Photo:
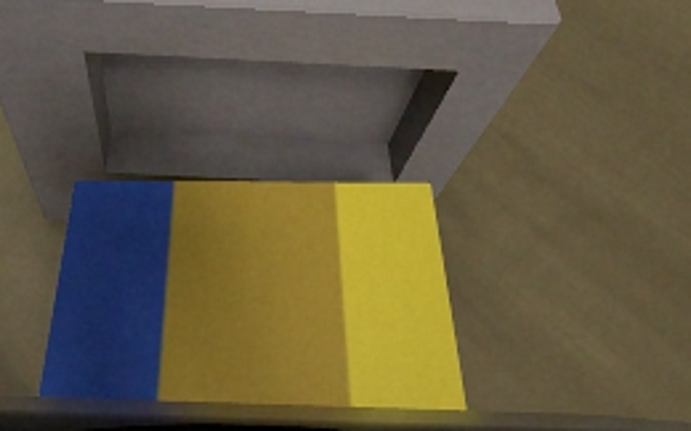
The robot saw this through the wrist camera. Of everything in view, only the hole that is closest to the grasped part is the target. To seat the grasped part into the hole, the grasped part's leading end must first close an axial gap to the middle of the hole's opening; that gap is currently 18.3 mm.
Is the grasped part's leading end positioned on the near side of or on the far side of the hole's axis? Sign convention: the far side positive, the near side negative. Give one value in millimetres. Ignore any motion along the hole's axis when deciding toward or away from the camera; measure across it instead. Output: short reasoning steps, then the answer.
Leading end at (250, 227), hole at (259, 128)
Gap along the axis ≈ 18.3 mm
Pushed straight in, it lands at (250, 167)
Its miss has a component of 39.4 px to the far side
Scale that way ≈ 1.87 px/mm
Offset = 39.4 / 1.87 = 21.1 mm
Final answer: 21.1
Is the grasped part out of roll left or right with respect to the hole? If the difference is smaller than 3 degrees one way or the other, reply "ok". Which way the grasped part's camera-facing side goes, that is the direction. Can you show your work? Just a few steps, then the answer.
Across its leading end, its midline runs from (97, 225) to (408, 229)
Matched to the hole, that would run from (95, 219) to (404, 235)
So it's rolled about 6° left
Final answer: Left
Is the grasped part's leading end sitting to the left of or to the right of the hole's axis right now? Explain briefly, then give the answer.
Leading end at (250, 227), hole at (259, 128)
Gap along the axis ≈ 18.3 mm
Pushed straight in, it lands at (250, 167)
Its miss has a component of 9.6 px left
Scale that way ≈ 3.67 px/mm
Offset = 9.6 / 3.67 = 2.6 mm
Final answer: Left
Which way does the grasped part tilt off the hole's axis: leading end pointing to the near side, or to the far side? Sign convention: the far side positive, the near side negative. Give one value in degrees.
-1
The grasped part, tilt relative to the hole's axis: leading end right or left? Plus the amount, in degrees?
0 degrees
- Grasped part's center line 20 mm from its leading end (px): (250, 302)
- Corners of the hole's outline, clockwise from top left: (83, 51), (459, 70), (393, 185), (105, 172)
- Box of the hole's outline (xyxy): [83, 51, 459, 185]
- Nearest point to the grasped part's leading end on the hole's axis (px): (260, 191)
